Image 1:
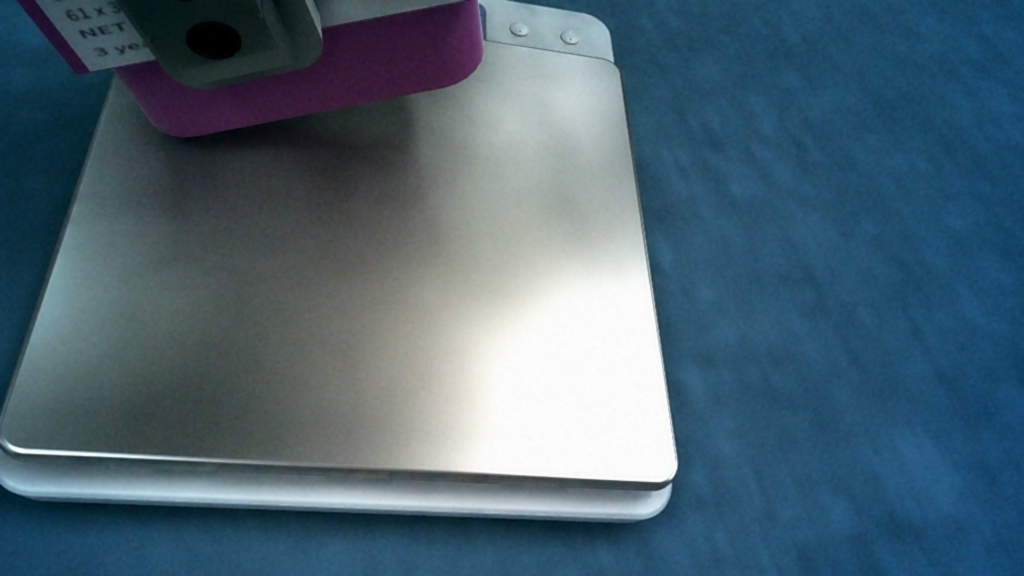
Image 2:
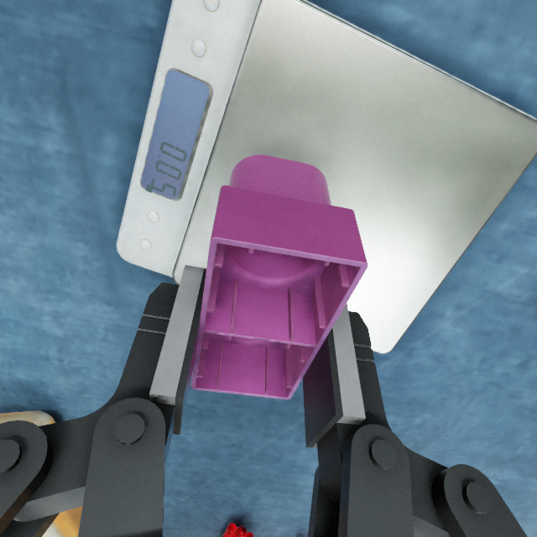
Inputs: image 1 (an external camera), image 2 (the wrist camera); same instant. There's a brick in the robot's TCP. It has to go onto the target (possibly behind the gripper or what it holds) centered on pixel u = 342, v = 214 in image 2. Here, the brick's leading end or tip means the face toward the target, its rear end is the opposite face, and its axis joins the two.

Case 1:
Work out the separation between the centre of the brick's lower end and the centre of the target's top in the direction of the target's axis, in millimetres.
12.2 mm
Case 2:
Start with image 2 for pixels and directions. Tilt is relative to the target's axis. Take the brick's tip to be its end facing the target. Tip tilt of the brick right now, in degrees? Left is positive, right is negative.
-4.4°
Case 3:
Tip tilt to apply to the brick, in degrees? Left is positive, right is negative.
+4.4°
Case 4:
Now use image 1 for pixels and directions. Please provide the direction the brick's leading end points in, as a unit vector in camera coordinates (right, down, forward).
[0.06, 0.44, 0.90]
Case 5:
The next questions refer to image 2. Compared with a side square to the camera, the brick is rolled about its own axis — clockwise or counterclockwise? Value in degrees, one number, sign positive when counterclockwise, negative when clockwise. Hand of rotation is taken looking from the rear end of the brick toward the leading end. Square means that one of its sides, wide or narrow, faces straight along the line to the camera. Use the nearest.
-10.3
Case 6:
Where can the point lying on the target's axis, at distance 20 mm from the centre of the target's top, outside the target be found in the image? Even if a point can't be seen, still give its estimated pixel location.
(353, 237)
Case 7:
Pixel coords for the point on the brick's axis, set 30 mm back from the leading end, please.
(261, 314)
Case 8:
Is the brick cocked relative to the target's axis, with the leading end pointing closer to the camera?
yes
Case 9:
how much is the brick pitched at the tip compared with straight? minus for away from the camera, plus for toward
+16.7°
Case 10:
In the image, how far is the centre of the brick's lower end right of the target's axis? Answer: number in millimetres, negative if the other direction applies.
-27.2
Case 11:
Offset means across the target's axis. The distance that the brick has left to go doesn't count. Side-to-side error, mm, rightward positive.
-27.2 mm
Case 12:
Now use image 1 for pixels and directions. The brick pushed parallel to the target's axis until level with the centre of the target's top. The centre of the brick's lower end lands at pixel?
(313, 101)
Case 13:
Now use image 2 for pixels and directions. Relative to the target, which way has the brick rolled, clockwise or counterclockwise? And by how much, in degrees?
counterclockwise, 9.9 degrees
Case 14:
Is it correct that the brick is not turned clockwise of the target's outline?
Yes
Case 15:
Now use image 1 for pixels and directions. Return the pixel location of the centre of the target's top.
(382, 207)
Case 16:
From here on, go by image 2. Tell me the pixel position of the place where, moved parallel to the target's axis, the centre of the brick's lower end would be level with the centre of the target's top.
(264, 226)
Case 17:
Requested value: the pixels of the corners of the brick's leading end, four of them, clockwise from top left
(234, 148), (336, 168), (283, 303), (211, 292)
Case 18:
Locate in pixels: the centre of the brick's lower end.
(264, 240)
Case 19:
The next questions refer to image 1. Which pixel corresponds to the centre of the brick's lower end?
(314, 52)
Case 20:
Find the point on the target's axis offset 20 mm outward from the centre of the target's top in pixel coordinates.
(393, 129)
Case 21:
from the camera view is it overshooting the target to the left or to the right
to the left
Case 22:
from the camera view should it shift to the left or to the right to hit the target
to the right
